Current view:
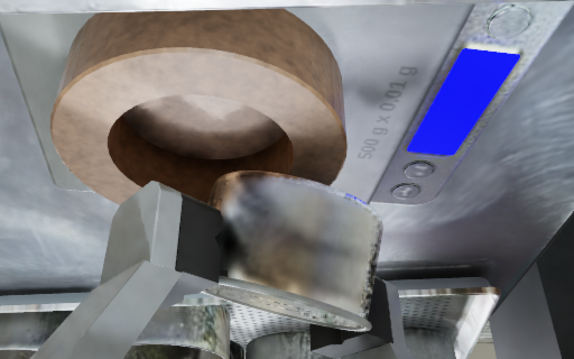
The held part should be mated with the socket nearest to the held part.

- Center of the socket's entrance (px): [202, 156]
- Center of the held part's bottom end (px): [299, 202]
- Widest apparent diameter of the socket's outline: 188 px
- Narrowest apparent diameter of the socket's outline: 107 px
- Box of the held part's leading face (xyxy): [216, 167, 383, 230]
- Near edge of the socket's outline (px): [197, 94]
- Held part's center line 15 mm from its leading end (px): [282, 266]
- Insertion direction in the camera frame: [0.00, -0.84, 0.55]
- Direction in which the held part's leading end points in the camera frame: [0.25, -0.92, 0.30]
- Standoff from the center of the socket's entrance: 10.6 mm
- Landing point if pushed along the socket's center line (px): [298, 163]

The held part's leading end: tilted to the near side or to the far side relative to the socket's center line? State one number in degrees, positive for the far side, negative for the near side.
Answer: -16

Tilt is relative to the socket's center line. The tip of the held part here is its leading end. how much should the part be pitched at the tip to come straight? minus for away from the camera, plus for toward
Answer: -16°

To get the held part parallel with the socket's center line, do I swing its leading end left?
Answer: Yes

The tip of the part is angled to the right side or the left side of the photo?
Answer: It is angled to the right side.
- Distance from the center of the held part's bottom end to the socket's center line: 22.7 mm
